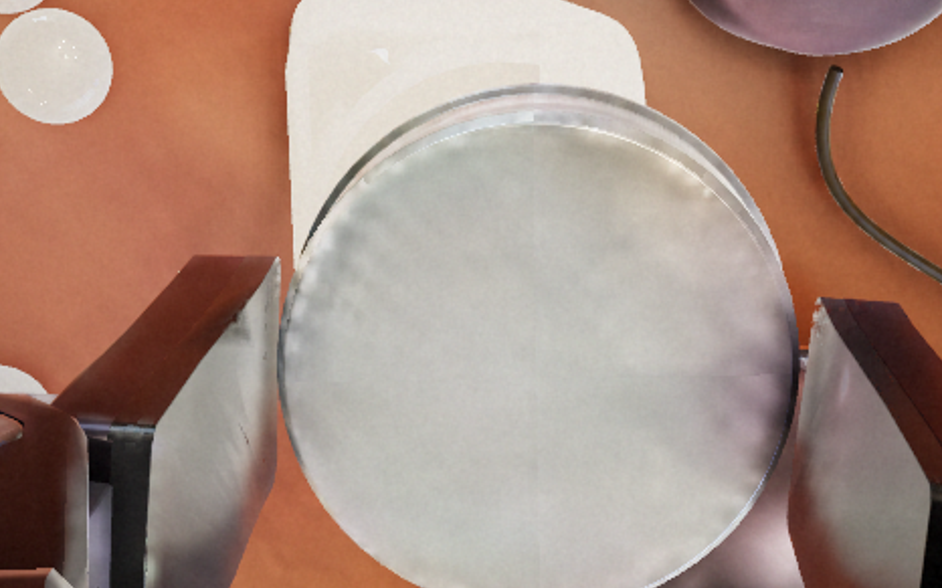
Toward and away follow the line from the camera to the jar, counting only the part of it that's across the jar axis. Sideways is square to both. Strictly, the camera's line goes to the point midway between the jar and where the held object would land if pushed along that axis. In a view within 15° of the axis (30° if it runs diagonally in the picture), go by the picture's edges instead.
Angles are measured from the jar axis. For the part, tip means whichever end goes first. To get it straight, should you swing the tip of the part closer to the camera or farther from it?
closer
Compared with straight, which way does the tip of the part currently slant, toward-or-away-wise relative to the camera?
Away from the camera
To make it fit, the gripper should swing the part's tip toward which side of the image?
Left
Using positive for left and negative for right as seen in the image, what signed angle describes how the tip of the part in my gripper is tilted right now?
-9°
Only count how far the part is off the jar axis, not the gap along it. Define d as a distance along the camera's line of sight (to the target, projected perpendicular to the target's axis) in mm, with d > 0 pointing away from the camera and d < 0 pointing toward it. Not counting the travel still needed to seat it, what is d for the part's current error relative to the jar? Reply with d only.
1.7
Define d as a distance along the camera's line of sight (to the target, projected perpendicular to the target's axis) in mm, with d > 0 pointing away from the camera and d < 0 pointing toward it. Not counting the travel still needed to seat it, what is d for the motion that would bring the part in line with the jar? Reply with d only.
-1.7
